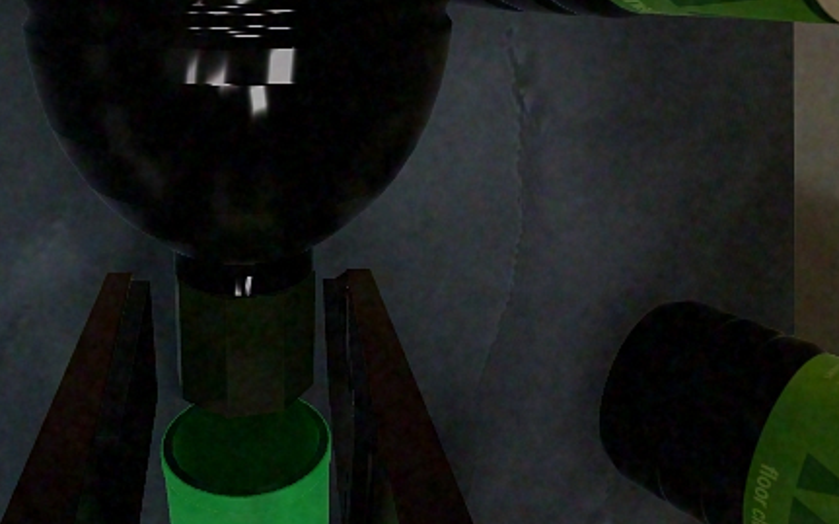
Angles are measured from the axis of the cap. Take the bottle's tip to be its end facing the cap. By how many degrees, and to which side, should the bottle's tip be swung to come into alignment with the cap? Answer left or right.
2 degrees, right
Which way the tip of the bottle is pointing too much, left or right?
It points too much to the left.
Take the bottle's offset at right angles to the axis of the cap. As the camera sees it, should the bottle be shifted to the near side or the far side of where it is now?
the near side
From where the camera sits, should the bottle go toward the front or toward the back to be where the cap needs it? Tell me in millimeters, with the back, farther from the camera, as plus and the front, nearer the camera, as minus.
-3.4 mm
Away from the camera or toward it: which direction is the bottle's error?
Away from the camera.
